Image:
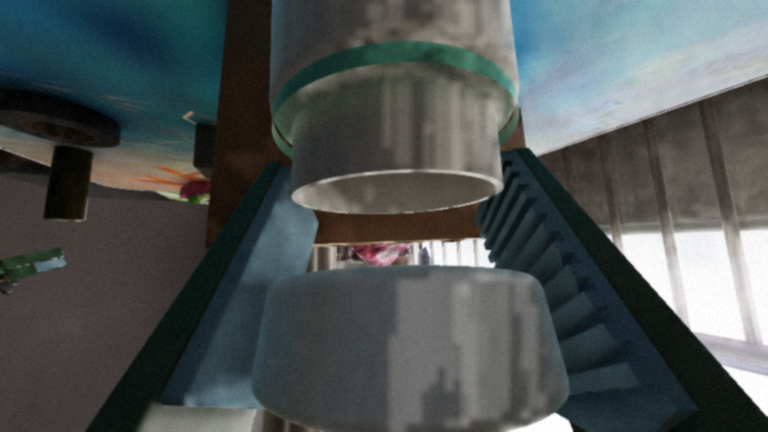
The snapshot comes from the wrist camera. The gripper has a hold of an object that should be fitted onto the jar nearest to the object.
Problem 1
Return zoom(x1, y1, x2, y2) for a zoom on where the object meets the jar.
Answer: zoom(220, 22, 630, 432)
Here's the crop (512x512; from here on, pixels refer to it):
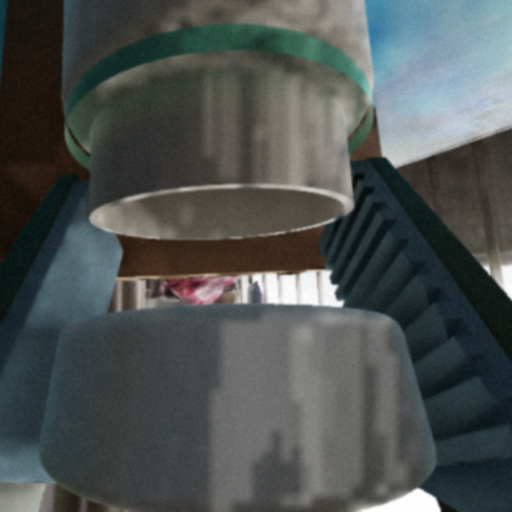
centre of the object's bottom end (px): (224, 329)
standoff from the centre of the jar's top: 18.5 mm
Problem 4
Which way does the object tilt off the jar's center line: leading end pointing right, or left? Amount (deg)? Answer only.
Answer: 0°
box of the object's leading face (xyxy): [63, 299, 396, 340]
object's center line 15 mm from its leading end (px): (228, 433)
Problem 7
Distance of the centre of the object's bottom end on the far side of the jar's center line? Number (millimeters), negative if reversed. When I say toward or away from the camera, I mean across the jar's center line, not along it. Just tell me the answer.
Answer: 0.3
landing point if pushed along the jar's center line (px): (219, 223)
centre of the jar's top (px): (218, 223)
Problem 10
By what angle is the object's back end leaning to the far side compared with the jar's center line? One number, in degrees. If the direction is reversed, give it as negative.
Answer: -16
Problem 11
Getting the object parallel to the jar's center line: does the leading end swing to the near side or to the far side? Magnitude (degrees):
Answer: near side, 16°
